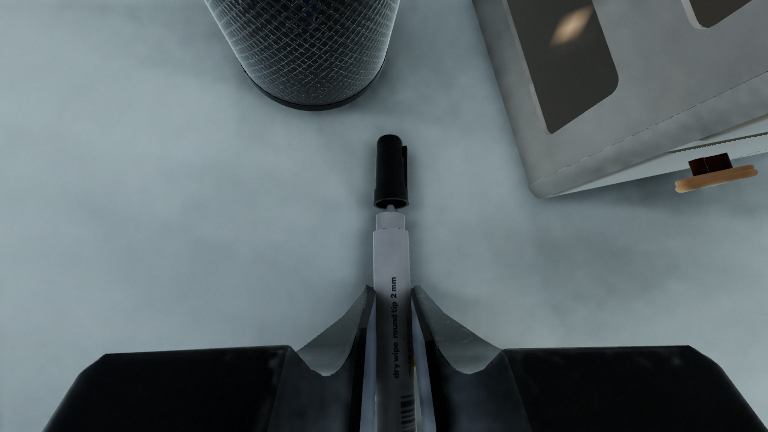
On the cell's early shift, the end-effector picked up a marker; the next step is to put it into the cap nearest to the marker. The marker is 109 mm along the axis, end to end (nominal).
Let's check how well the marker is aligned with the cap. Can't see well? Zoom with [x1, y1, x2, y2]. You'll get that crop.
[300, 150, 460, 310]
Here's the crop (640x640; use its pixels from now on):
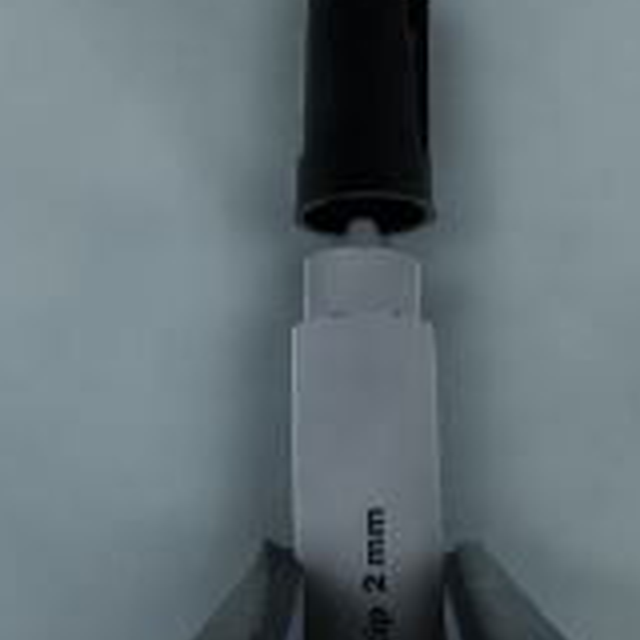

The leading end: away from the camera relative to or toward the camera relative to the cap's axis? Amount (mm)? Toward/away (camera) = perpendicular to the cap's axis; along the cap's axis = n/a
toward, 1.6 mm
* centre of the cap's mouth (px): (365, 217)
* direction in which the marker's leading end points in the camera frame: [-0.02, -0.96, 0.29]

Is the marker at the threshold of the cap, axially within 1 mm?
yes
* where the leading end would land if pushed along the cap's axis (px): (361, 212)
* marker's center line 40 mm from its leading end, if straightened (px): (372, 580)
